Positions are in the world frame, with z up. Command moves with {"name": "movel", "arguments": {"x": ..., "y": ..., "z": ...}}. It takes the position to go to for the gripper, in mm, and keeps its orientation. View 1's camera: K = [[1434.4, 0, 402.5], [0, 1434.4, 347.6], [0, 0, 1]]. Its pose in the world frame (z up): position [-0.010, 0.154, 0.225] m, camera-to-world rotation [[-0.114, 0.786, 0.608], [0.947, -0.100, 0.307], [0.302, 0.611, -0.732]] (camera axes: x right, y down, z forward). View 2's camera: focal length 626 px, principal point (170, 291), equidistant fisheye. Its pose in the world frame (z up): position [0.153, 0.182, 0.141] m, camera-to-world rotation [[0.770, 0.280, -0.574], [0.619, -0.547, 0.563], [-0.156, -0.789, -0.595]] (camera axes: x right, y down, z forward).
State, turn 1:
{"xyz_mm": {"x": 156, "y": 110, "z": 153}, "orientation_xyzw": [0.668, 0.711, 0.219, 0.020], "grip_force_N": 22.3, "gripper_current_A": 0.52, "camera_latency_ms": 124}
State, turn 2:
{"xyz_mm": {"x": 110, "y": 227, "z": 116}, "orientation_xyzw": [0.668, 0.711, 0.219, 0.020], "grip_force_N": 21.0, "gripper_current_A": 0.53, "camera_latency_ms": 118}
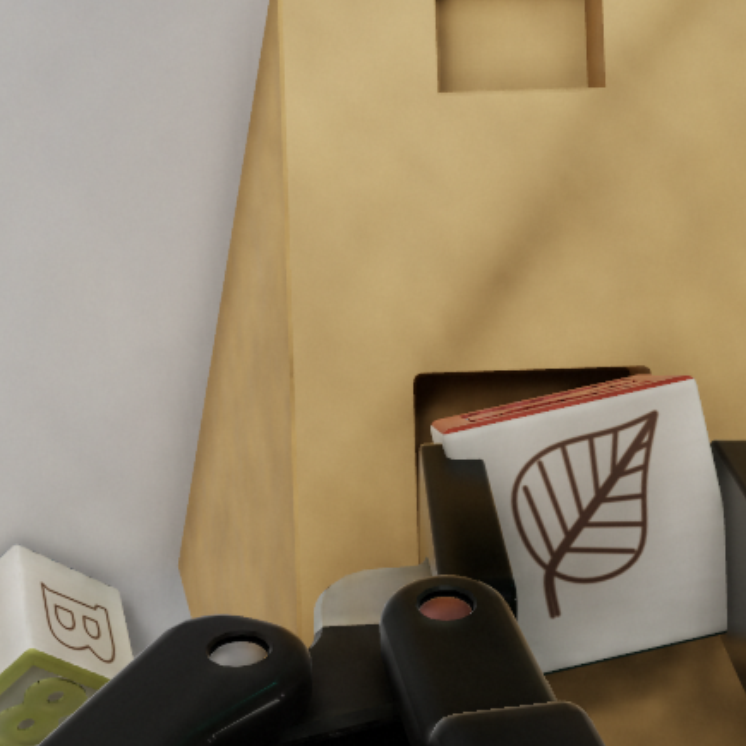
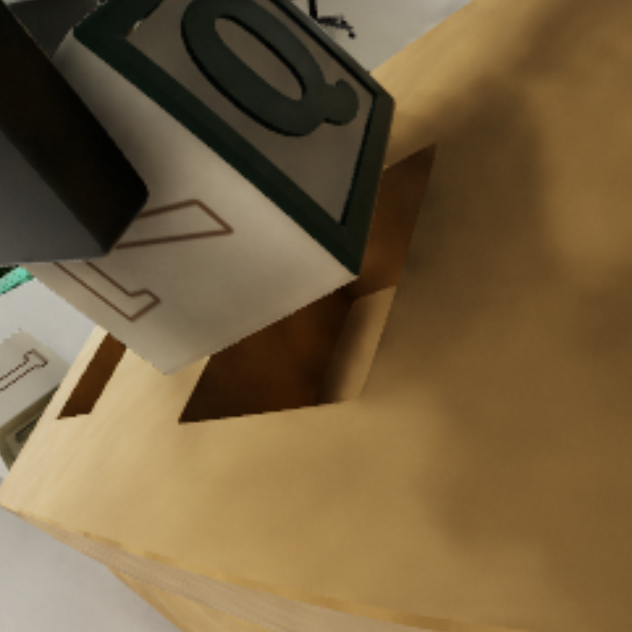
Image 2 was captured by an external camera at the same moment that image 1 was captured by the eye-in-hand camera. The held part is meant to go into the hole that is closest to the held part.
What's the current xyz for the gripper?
{"x": 110, "y": 227, "z": 116}

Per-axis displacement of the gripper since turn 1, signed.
{"x": -46, "y": 117, "z": -37}

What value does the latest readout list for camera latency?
118 ms

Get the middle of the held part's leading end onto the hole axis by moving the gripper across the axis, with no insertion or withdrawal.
{"name": "movel", "arguments": {"x": 109, "y": 224, "z": 114}}
